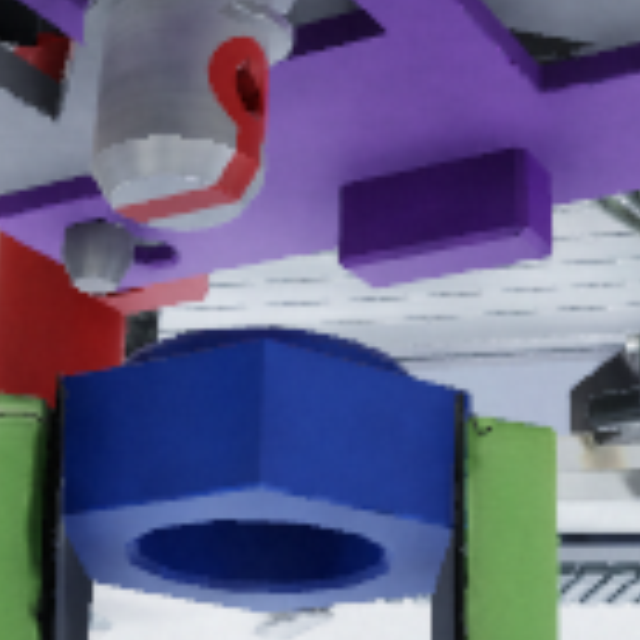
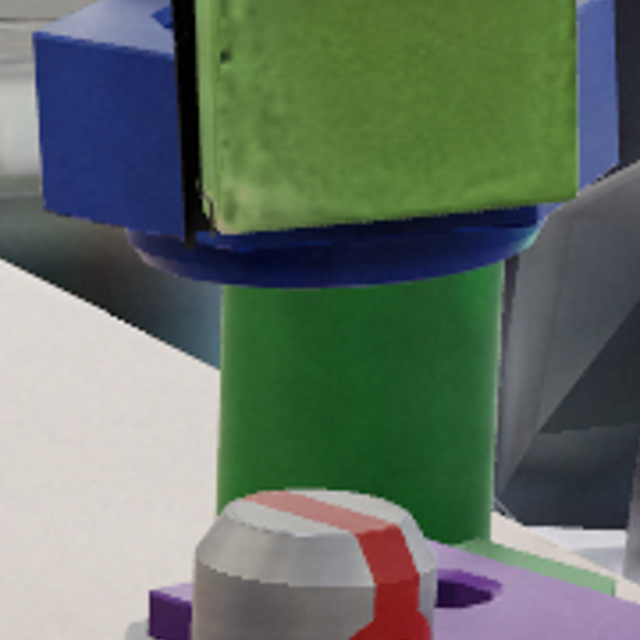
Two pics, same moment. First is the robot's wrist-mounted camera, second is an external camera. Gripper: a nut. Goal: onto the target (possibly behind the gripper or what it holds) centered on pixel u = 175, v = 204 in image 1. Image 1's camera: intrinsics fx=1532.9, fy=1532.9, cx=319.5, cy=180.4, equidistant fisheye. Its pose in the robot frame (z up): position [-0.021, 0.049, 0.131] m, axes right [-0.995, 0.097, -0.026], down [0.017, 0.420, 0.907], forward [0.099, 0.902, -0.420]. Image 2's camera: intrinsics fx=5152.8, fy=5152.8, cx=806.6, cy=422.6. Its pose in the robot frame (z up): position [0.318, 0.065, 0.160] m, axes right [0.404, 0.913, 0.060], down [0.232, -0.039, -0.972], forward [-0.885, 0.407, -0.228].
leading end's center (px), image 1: (265, 385)
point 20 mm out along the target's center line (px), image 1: (161, 417)
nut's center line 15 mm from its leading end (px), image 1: (259, 548)
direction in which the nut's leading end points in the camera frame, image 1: [0.02, -0.87, 0.50]
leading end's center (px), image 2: (338, 246)
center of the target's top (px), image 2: (317, 510)
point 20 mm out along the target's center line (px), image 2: (329, 212)
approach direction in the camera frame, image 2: [-0.06, 0.97, 0.23]
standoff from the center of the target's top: 16.0 mm
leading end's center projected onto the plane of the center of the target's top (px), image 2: (329, 477)
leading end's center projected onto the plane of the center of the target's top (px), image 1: (272, 219)
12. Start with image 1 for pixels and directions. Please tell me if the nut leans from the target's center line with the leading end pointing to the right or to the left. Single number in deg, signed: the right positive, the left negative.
0
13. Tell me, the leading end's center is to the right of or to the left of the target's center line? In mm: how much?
right, 9.0 mm
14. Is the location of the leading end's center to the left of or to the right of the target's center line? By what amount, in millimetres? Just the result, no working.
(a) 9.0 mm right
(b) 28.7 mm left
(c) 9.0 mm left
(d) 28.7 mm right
a
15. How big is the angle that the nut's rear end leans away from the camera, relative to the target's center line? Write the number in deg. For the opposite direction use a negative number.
-5
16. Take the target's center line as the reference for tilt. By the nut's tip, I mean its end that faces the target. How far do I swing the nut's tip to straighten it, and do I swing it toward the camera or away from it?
5°, toward the camera
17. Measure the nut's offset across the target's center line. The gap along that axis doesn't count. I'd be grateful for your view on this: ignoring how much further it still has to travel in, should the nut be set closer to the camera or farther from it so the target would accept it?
closer
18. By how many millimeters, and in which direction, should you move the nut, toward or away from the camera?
2.1 mm toward the camera
